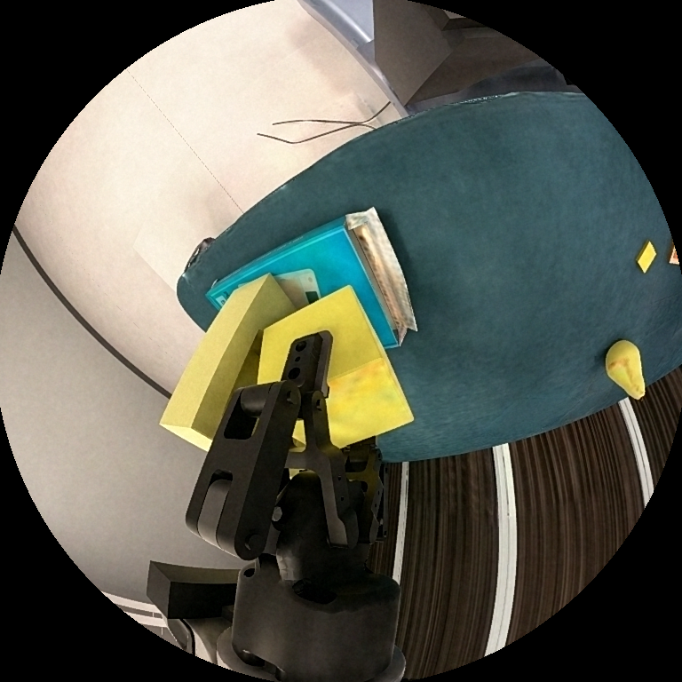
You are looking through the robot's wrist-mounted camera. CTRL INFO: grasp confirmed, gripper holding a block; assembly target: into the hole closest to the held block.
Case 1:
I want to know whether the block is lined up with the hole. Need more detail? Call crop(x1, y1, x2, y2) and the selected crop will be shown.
crop(190, 270, 430, 510)
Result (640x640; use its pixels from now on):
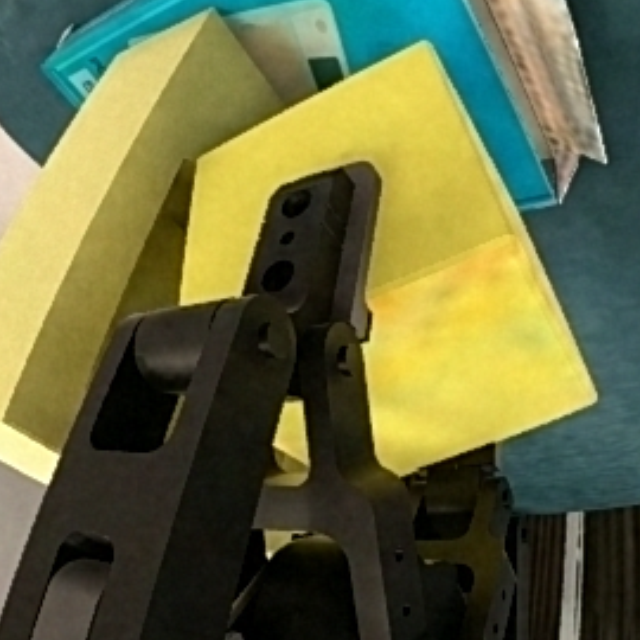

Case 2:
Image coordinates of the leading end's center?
(267, 331)

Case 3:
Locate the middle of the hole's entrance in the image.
(226, 336)

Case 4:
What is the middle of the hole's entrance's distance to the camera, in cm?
17.9 cm

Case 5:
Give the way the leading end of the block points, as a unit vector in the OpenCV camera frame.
[-0.89, 0.43, 0.16]

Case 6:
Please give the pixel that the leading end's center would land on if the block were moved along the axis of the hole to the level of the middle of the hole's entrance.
(226, 336)

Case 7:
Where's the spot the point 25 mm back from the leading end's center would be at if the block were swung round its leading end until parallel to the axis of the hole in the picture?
(349, 321)

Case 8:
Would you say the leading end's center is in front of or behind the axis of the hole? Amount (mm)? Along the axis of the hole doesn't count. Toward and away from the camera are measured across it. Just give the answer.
0.1 mm in front

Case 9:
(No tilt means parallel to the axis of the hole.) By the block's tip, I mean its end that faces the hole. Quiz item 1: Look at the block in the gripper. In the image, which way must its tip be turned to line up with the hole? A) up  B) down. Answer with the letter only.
A

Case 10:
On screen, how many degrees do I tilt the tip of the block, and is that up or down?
15°, up

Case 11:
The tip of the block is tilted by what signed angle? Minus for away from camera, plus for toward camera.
+10°

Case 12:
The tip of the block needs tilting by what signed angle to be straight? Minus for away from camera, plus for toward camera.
-10°
